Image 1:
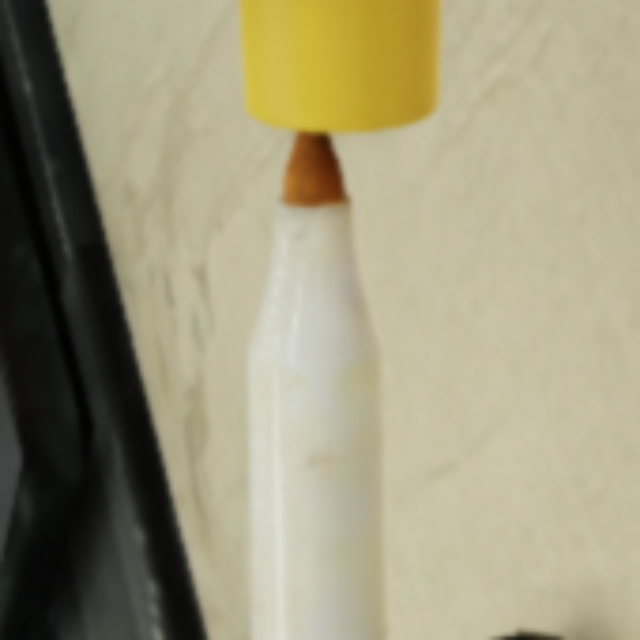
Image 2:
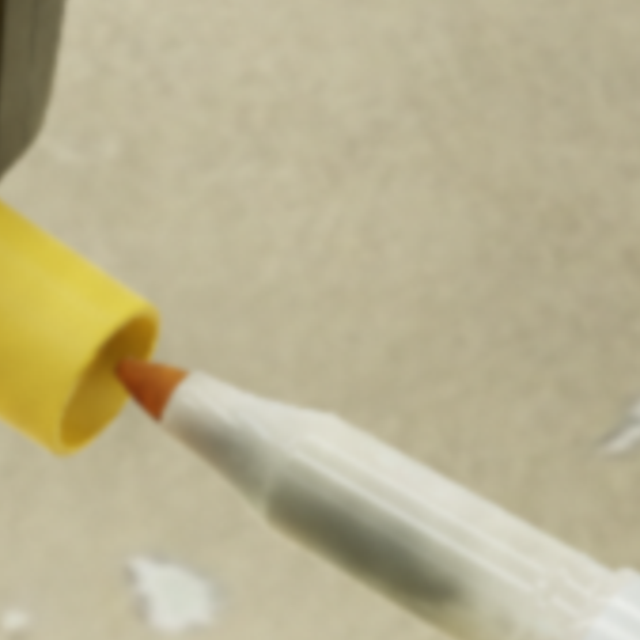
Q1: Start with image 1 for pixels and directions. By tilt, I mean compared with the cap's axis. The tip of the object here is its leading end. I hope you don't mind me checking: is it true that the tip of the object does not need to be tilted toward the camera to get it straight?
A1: No
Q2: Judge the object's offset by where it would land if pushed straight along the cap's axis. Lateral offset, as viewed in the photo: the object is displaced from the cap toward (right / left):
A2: Left
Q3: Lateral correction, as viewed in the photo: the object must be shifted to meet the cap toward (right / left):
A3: Right
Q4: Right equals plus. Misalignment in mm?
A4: -2 mm
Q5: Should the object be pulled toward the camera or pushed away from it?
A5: pushed
